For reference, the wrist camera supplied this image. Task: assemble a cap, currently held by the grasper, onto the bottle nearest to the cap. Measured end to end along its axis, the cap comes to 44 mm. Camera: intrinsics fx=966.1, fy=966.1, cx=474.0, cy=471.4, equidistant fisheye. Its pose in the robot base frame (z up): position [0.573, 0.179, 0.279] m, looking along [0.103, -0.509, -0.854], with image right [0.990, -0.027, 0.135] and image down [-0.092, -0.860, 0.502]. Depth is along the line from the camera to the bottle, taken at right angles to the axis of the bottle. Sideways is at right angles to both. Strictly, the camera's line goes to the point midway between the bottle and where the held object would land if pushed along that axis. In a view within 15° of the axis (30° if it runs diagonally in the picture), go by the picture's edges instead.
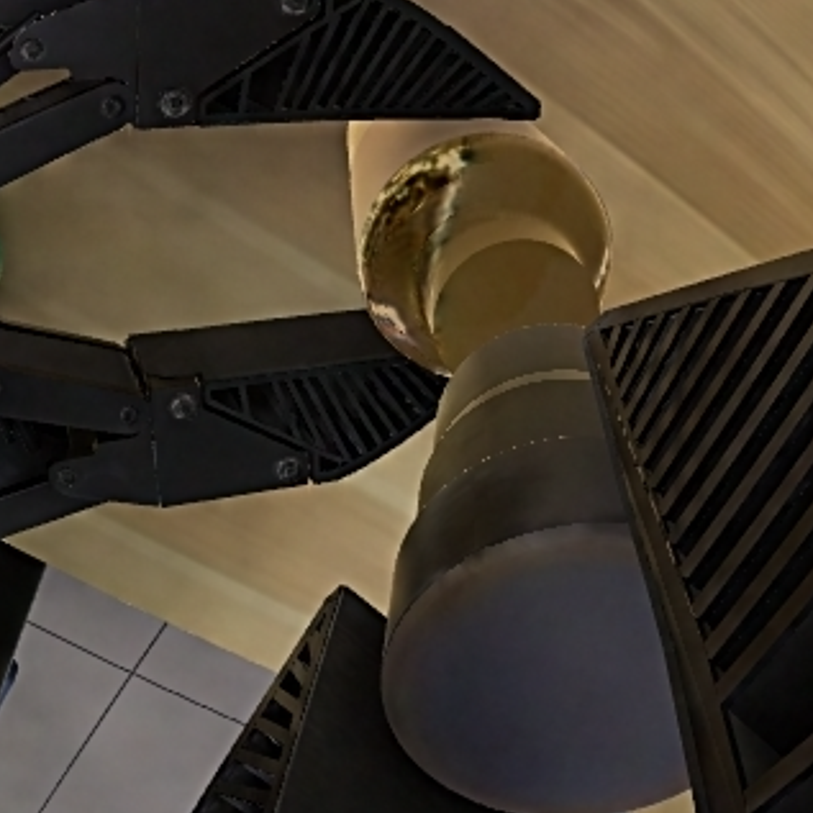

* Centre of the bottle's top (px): [517, 321]
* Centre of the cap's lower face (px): [550, 426]
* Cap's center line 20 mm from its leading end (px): [564, 521]
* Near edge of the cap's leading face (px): [505, 329]
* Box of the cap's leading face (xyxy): [435, 322, 662, 520]
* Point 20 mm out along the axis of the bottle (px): [545, 378]
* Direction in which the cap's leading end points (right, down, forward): [-0.01, -0.51, 0.86]
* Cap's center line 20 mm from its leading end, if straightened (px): [590, 519]
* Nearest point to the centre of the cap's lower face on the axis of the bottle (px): [565, 419]
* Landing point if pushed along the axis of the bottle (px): [505, 327]
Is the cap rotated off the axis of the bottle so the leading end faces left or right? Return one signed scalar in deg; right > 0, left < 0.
7
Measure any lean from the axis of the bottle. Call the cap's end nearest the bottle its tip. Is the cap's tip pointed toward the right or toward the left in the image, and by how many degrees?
Toward the right, 7°
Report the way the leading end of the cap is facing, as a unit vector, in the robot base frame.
[0.13, 0.00, -0.99]
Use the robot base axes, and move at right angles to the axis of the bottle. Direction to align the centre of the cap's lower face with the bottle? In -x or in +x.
+x
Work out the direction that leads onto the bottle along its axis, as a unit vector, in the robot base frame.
[0.00, 0.00, -1.00]
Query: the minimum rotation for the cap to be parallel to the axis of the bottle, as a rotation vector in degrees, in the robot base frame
[0, 7, 0]
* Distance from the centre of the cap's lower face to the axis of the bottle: 2 mm
